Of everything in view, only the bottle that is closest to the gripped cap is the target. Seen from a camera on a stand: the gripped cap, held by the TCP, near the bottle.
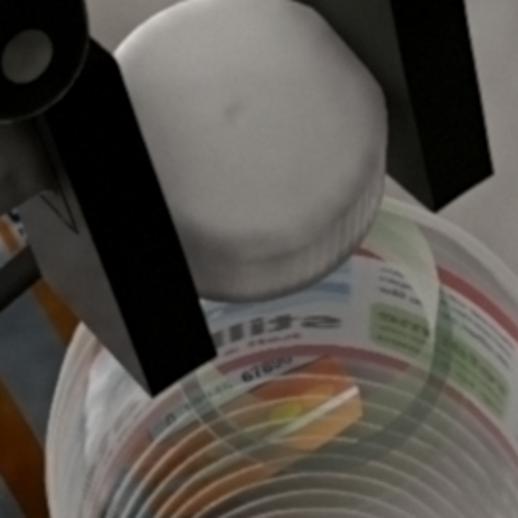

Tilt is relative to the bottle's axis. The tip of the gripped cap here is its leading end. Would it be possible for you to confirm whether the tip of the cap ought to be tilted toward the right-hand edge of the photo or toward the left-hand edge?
It ought to be tilted toward the right-hand edge.
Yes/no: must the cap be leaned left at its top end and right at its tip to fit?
yes
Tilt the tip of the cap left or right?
Right
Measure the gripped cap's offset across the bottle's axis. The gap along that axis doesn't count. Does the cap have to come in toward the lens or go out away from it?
in
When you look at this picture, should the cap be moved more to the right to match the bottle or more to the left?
right
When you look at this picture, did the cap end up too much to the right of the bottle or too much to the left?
left
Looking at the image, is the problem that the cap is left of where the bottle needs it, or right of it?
It's left of it.
